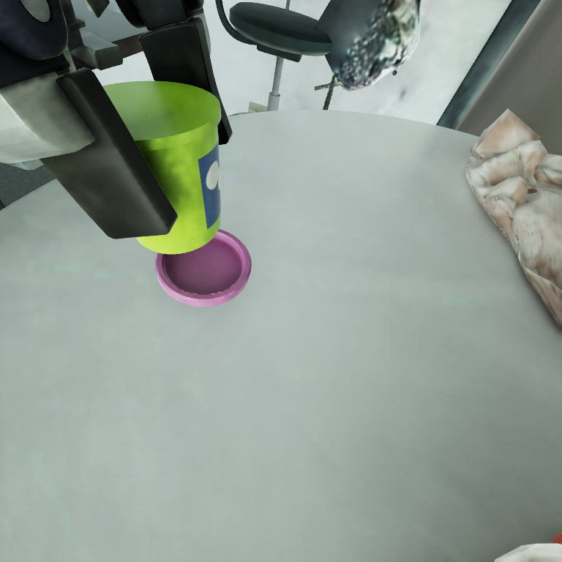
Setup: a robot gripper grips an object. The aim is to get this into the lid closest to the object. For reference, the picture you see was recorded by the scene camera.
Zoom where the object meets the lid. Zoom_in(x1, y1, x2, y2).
zoom_in(80, 50, 380, 350)
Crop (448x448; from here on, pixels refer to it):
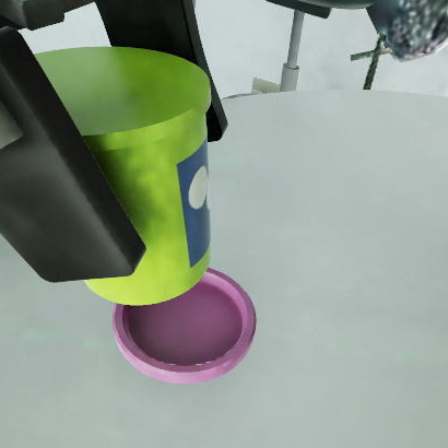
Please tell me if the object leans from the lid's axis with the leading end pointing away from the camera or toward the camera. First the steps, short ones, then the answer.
If it were straight, the object would be seen about 48° from end-on
It's seen about 52° from end-on
Its upper end leans 52 - 48 = 4° away from the camera, so its leading end points toward the camera
Answer: Toward
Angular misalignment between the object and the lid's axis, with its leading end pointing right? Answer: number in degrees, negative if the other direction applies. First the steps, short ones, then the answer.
Leading end at (149,261)
30 mm back along its center line: (120,159)
If it were straight, that would be at (135,163)
The difference has a component of 14.5 px left
At about 4.61 px/mm, that's 14.5 / 4.61 = 3.1 mm
Its upper end leans asin(3.1 / 30) = 6° that way, so its leading end points right
Answer: +6
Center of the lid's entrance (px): (186,312)
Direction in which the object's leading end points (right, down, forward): [-0.07, 0.63, 0.77]
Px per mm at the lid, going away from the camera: 2.2
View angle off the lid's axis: 41°
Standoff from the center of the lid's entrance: 23.7 mm
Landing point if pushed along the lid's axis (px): (157,314)
